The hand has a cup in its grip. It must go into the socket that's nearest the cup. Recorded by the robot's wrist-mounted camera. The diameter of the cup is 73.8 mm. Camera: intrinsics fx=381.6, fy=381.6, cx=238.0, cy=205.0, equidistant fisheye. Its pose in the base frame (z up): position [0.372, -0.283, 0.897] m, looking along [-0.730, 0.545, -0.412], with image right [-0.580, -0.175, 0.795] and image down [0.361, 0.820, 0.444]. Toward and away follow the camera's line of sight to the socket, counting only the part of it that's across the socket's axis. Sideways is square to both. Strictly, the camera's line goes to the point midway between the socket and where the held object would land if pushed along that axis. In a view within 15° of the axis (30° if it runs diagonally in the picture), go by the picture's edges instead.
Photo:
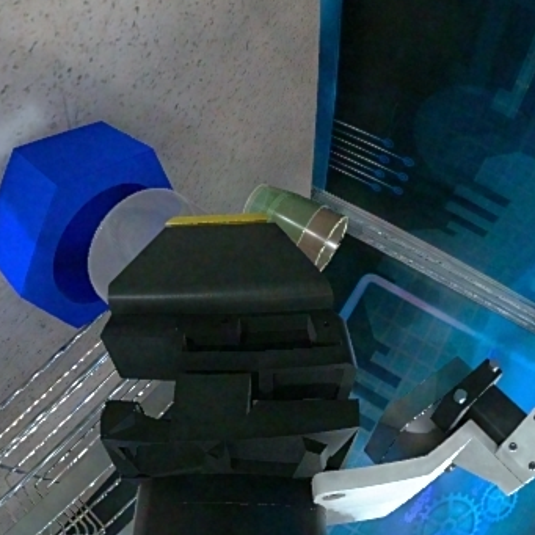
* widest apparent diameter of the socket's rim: 138 px
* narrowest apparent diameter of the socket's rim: 84 px
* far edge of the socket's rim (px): (140, 268)

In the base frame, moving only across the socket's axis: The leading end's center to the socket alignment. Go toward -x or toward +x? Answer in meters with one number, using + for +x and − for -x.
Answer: 0.0164
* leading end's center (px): (147, 250)

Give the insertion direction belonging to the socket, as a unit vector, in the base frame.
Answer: [0.00, 0.00, -1.00]

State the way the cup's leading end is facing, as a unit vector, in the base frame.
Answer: [-0.17, 0.20, -0.97]
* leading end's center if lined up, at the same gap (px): (125, 258)
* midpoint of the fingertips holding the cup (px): (229, 288)

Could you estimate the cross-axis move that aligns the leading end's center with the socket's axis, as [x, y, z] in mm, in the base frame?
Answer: [16.4, -4.3, 0.0]
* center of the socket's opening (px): (111, 246)
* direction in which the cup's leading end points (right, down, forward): [-0.70, -0.33, 0.63]

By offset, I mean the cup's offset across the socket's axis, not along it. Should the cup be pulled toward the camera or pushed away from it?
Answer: pulled

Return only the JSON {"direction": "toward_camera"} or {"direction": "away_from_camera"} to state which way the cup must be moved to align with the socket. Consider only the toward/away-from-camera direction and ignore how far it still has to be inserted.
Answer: {"direction": "toward_camera"}

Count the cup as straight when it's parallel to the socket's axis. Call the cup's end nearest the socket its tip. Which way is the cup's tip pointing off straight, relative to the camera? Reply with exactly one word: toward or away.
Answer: away

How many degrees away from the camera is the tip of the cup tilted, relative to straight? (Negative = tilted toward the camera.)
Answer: 15°
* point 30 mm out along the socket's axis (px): (148, 276)
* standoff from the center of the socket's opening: 0.0118 m

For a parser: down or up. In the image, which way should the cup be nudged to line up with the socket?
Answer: down
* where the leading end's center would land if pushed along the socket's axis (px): (133, 240)

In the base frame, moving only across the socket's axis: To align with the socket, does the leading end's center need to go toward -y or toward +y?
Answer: -y
